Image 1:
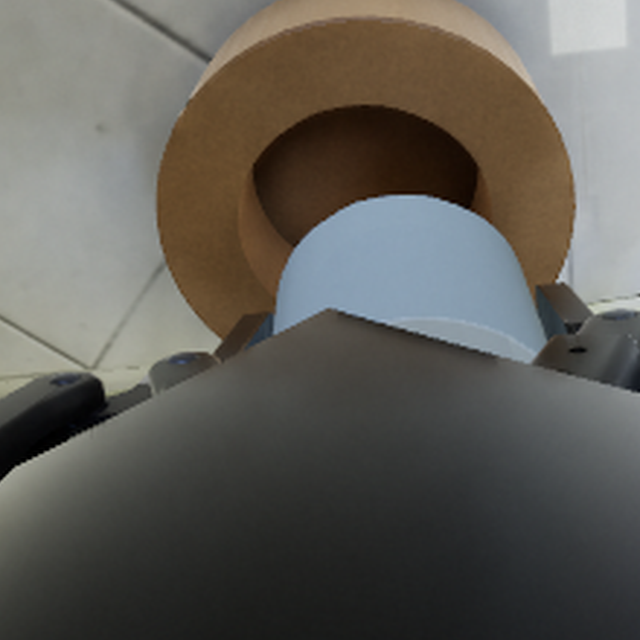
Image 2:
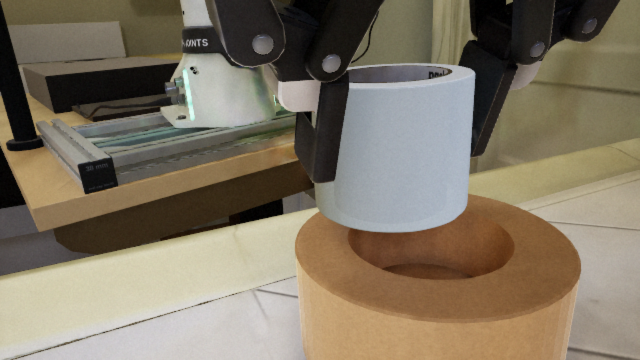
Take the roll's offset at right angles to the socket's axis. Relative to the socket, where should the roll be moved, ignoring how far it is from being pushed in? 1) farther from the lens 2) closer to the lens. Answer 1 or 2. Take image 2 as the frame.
2
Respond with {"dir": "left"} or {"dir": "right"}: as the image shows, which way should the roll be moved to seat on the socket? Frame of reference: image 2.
{"dir": "right"}
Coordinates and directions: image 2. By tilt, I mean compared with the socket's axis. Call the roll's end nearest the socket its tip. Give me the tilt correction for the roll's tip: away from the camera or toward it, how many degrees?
Toward the camera, 1.6°
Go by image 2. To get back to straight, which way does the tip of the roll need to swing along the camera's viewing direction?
Toward the camera
